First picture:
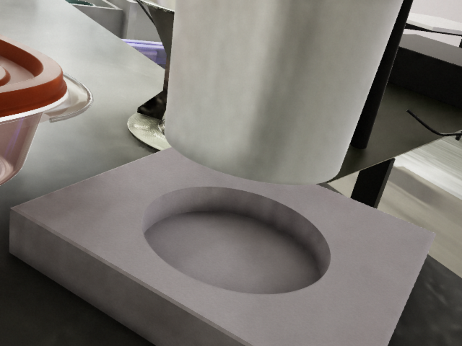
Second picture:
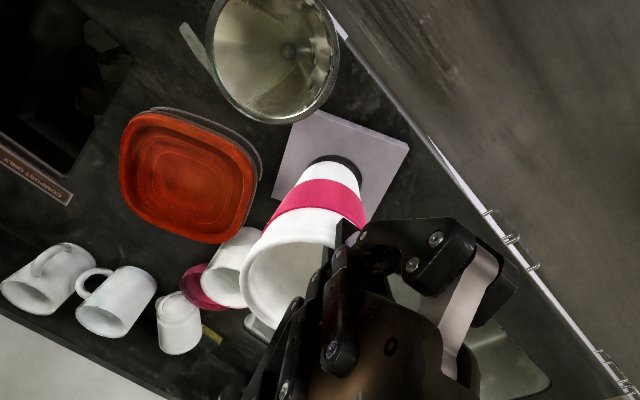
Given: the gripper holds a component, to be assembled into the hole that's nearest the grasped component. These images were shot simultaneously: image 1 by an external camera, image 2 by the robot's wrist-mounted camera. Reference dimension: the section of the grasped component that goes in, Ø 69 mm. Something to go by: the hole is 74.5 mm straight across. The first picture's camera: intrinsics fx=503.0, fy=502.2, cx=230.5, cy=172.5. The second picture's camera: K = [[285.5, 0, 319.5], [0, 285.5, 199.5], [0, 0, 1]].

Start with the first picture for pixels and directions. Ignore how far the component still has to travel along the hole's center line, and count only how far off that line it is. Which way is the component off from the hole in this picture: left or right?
left

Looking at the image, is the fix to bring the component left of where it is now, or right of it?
The fix is to bring it right.

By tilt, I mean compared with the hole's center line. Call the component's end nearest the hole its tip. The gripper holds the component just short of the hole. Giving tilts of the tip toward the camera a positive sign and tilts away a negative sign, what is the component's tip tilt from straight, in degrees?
+4°

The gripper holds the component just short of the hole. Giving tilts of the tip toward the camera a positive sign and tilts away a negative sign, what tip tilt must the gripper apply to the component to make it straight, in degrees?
-4°

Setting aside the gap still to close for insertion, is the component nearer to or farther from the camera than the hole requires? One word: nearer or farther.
farther

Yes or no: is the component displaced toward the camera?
No
